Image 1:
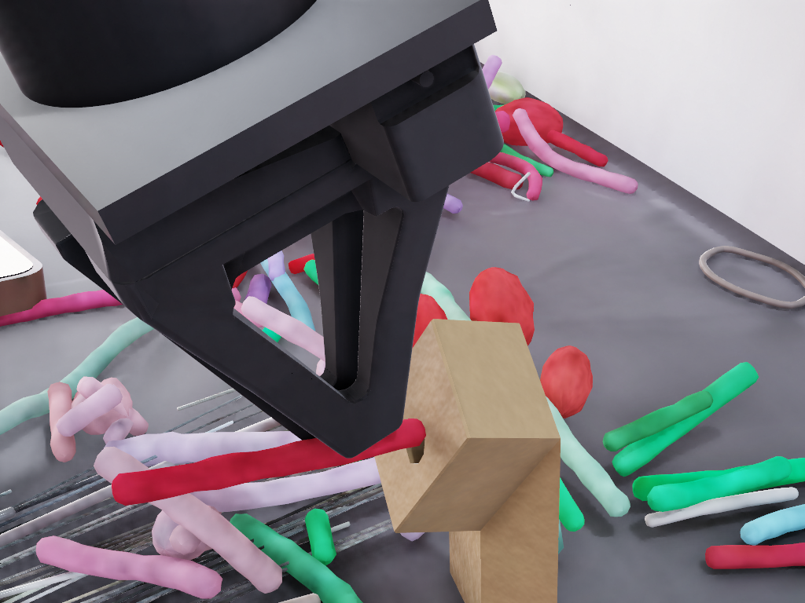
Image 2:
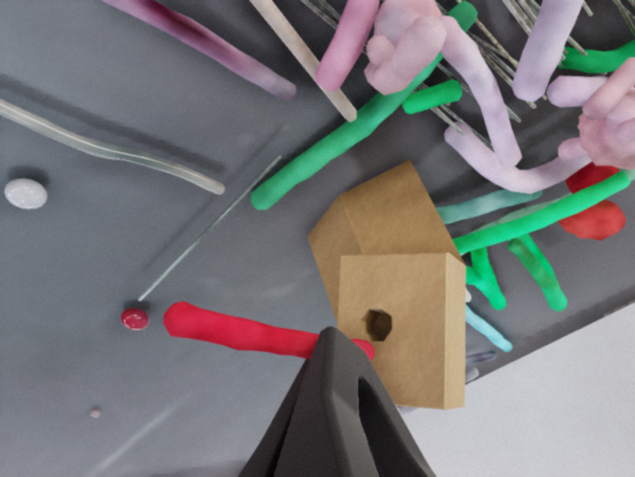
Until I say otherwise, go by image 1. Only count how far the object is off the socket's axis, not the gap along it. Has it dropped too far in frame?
No
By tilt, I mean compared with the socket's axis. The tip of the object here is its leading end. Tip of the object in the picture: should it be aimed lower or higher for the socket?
lower
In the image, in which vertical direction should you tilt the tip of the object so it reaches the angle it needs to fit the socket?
Down
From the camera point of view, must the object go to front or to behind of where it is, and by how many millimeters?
To behind, 7 mm
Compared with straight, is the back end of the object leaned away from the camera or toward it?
Toward the camera
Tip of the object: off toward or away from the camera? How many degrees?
Away, 4°
